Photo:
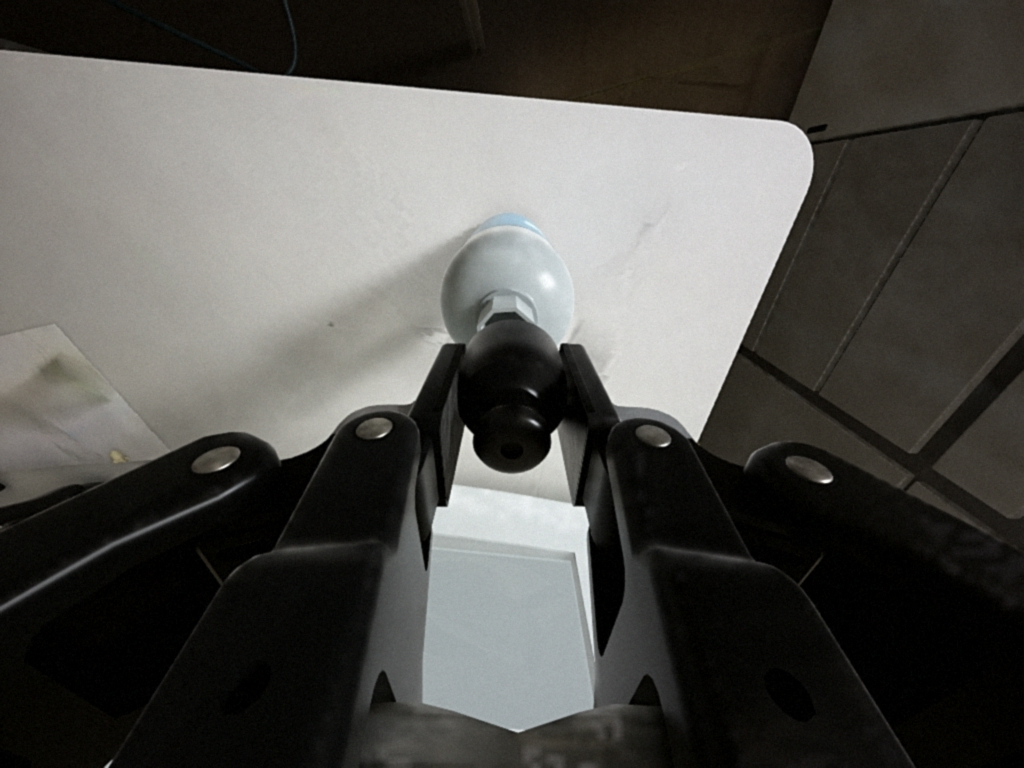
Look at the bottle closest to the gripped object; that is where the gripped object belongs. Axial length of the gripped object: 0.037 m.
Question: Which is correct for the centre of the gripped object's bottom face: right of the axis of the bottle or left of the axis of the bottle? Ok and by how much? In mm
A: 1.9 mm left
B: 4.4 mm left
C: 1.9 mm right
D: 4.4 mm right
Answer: C
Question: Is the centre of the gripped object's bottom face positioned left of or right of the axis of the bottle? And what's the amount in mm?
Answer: 1.9 mm right
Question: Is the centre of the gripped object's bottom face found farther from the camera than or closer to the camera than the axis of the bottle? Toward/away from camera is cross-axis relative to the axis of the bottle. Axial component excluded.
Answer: closer
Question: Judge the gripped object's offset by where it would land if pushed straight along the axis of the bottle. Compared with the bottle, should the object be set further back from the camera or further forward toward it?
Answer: Further back
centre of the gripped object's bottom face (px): x=512, y=363
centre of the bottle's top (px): x=506, y=335
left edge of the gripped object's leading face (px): x=464, y=363
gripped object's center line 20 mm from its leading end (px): x=512, y=402
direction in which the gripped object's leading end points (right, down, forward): [0.00, -0.51, 0.86]
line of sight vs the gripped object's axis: 27 degrees
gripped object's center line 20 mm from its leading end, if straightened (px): x=512, y=402
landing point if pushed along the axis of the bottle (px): x=511, y=328
